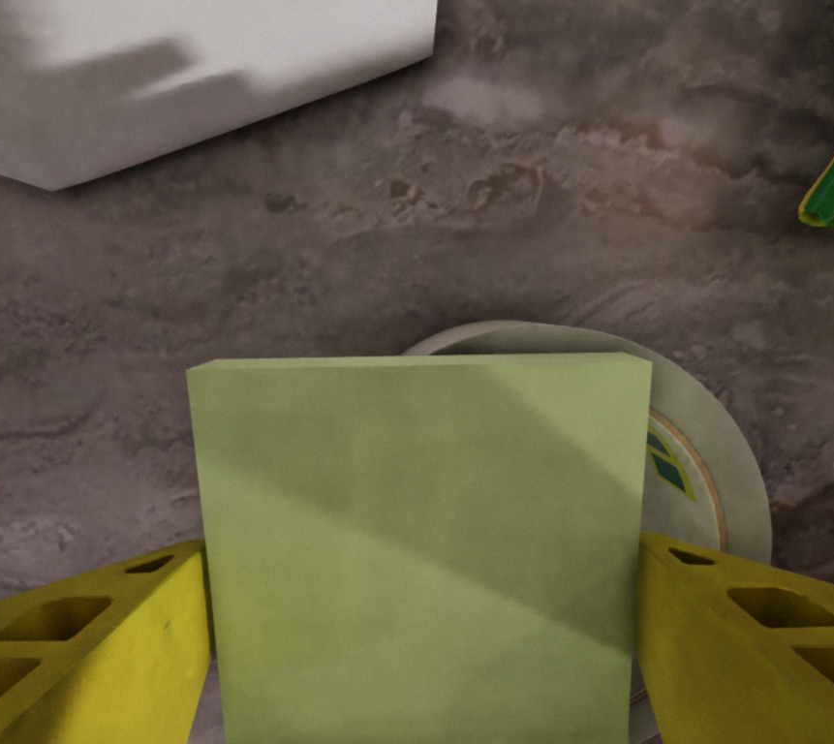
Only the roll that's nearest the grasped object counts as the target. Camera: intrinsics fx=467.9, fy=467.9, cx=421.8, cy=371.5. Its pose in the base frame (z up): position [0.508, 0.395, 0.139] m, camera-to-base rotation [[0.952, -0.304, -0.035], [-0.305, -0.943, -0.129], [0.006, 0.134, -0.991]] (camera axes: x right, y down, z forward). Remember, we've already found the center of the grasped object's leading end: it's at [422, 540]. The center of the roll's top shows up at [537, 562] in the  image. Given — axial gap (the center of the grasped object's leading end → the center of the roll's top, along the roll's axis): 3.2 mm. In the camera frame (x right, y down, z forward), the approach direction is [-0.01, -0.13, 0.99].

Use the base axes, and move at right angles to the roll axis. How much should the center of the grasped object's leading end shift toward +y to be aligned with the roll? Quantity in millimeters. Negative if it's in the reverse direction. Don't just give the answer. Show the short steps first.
Move to the right ≈ 21.6 mm, along [1.00, -0.06, 0.00]
Move further from the camera ≈ 12.4 mm, along [-0.06, -1.00, 0.00]
y: 21.6 × -0.06 + 12.4 × -1.0 = -13.7 mm
Answer: -13.7
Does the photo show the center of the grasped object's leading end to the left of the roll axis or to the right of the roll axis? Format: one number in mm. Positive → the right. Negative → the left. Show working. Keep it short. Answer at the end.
Leading end at [422, 540], roll at [537, 562]
Gap along the axis ≈ 3.2 mm
Pushed straight on, it lands at [422, 533]
Its miss has a component of 103.7 px to the left
Scale that way ≈ 4.8 px/mm
Offset = 103.7 / 4.8 = 21.6 mm
Answer: -21.6
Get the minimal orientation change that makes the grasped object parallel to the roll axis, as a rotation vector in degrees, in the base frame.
[-3, 2, 0]
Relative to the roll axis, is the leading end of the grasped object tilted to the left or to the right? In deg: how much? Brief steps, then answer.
Leading end at [422, 540]
10 mm back along its center line: [422, 570]
If it were straight, that would be at [423, 568]
The difference has a component of 1.3 px to the left
At about 5.56 px/mm, that's 1.3 / 5.56 = 0.2 mm
Its back end leans asin(0.2 / 10) = 1° that way, so its leading end points to the right
Answer: 1 degree right
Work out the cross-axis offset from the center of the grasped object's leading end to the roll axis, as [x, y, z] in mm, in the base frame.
[20.8, -13.7, 0.0]
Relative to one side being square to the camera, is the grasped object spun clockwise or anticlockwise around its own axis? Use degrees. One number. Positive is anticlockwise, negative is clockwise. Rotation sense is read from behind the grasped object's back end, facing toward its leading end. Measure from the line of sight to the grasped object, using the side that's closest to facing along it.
1
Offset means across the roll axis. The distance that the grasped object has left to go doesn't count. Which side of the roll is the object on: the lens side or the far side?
the lens side
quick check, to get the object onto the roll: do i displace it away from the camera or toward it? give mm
away from the camera, 12.4 mm
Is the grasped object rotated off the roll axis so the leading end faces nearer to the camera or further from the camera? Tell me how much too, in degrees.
3 degrees nearer
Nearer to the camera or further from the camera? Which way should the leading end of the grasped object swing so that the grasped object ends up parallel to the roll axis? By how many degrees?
3 degrees further
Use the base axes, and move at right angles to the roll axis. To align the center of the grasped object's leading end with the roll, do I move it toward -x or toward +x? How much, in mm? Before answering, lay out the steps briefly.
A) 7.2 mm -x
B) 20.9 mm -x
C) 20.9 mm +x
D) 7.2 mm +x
Move to the right ≈ 21.6 mm, along [1.00, -0.06, 0.00]
Move further from the camera ≈ 12.4 mm, along [-0.06, -1.00, 0.00]
x: 21.6 × 1.0 + 12.4 × -0.06 = 20.9 mm
Answer: C
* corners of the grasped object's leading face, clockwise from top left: [214, 359], [624, 351], [602, 698], [249, 702]
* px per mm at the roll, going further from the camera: 4.5
